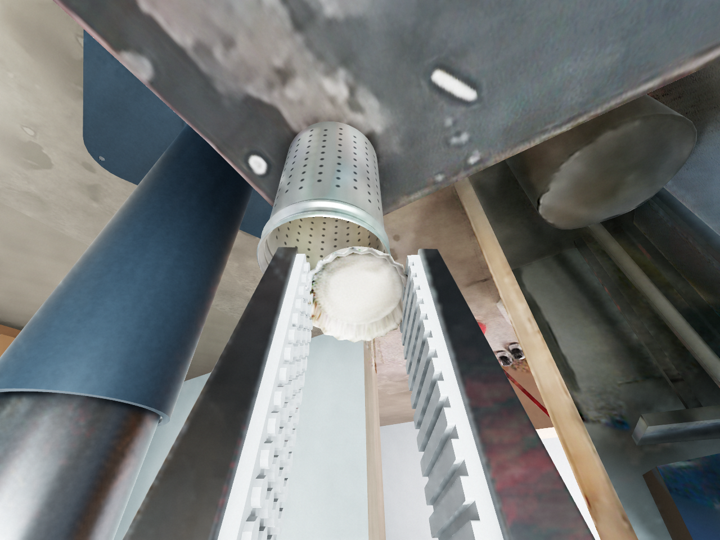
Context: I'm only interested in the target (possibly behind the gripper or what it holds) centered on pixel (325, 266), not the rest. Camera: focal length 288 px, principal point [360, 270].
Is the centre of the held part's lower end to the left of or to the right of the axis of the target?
Right

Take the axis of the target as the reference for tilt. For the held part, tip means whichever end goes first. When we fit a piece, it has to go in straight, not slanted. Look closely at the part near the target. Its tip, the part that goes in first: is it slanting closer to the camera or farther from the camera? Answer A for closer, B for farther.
B

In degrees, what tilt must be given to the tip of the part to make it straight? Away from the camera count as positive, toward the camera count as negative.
-20°

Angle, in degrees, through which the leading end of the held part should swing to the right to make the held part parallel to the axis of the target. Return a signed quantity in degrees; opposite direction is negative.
-1

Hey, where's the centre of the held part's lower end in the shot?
[357, 286]

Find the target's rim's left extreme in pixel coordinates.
[259, 263]

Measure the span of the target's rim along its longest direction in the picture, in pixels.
130

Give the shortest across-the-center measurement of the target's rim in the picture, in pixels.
84

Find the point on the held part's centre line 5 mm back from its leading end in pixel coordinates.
[357, 297]

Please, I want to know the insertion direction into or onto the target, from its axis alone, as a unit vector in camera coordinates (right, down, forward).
[-0.02, -0.77, 0.63]

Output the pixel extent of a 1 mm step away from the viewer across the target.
2.2

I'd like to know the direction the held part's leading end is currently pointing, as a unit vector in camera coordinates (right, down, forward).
[-0.02, -0.52, 0.86]

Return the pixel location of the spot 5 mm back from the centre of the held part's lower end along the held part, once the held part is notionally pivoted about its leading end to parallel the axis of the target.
[357, 302]

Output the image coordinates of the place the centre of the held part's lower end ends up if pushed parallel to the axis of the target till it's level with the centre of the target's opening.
[357, 265]

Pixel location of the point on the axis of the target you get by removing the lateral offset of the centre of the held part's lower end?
[323, 287]
